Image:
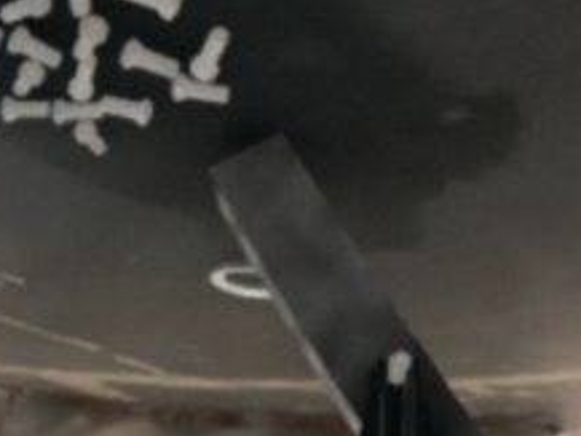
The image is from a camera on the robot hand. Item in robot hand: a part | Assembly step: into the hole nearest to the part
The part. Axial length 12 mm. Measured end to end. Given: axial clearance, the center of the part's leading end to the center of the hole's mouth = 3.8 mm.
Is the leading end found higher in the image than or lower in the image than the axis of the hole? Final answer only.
higher

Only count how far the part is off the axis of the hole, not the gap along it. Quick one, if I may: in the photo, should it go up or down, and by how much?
Down, 1.1 mm

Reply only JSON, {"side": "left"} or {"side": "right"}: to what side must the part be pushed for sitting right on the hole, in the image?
{"side": "left"}

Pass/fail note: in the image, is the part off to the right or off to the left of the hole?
Off to the right

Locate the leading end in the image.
(395, 370)

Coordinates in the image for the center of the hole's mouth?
(381, 378)

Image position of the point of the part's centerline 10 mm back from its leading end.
(400, 362)

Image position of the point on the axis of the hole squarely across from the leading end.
(383, 375)

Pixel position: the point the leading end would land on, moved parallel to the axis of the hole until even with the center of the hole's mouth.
(393, 374)
